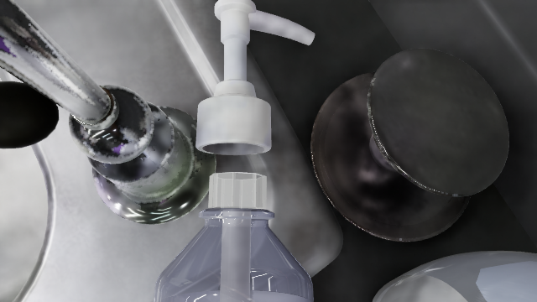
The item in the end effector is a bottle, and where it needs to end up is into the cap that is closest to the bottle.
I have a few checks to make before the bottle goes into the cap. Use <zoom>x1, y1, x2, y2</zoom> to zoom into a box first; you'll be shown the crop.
<zoom>100, 62, 340, 302</zoom>
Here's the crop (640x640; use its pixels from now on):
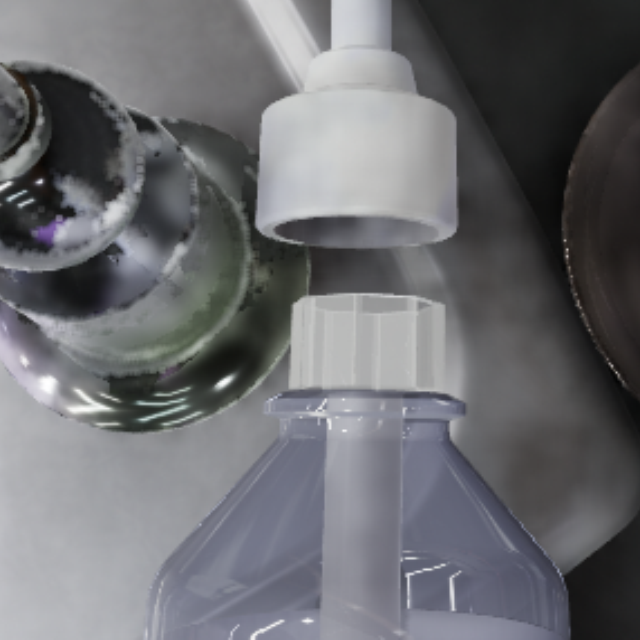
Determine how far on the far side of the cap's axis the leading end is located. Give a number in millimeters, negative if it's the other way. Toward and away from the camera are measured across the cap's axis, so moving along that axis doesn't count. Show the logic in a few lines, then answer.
Leading end at (368,304), cap at (357,232)
Gap along the axis ≈ 8.4 mm
Pushed straight in, it lands at (369,237)
Its miss has a component of 4.5 px to the far side
Scale that way ≈ 1.54 px/mm
Offset = 4.5 / 1.54 = 2.9 mm
Answer: +2.9
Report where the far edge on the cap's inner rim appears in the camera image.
(357,247)
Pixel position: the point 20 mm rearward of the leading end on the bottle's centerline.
(364,473)
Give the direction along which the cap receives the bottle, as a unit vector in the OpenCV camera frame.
[0.00, -0.98, 0.19]
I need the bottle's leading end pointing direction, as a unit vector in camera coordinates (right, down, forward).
[0.01, -0.98, 0.21]
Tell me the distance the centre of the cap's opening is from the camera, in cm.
12.1 cm
